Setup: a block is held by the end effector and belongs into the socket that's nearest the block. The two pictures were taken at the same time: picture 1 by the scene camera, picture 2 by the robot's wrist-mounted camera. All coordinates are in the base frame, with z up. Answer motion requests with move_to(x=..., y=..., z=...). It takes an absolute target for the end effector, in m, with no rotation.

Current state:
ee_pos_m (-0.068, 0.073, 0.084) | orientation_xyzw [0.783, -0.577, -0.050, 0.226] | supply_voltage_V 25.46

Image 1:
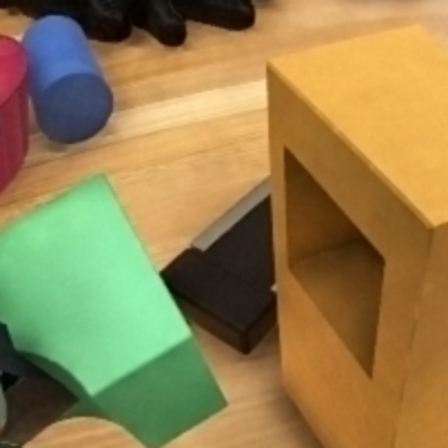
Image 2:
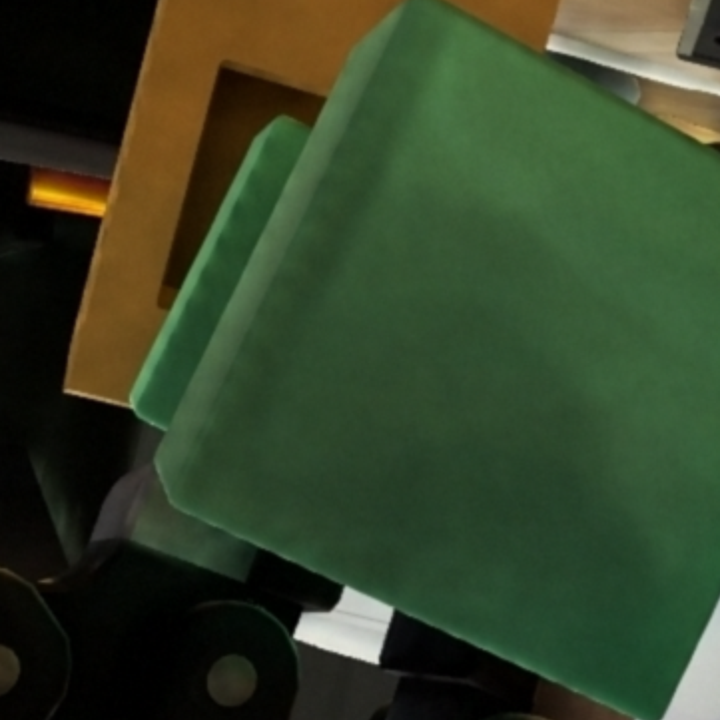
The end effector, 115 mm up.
move_to(x=-0.068, y=0.073, z=0.199)
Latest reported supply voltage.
25.46 V
